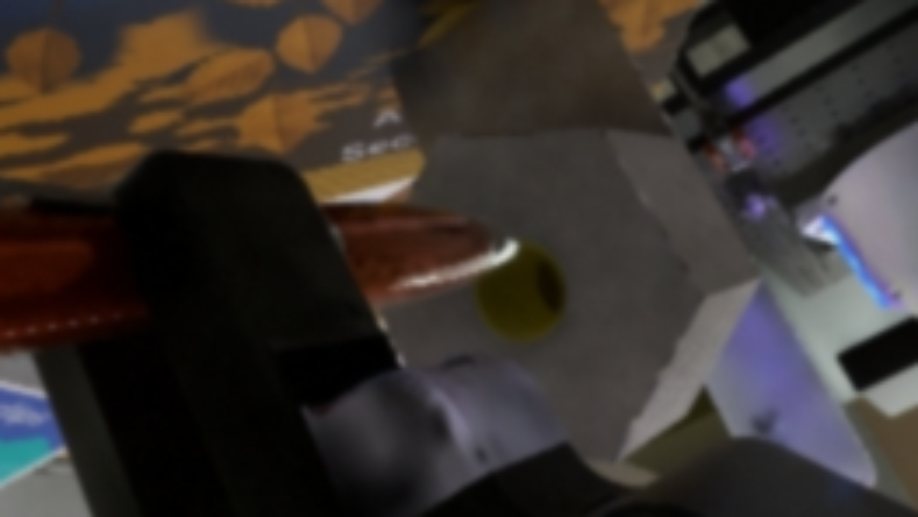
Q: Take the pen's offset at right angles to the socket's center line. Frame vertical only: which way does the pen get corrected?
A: Toward the bottom

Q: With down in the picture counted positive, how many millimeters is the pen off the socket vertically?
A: -7.6 mm

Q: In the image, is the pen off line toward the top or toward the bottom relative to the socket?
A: Toward the top

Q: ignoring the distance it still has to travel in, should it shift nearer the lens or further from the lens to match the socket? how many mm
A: further from the lens, 6.2 mm

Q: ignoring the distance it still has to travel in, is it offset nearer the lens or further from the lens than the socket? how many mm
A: nearer the lens, 6.2 mm
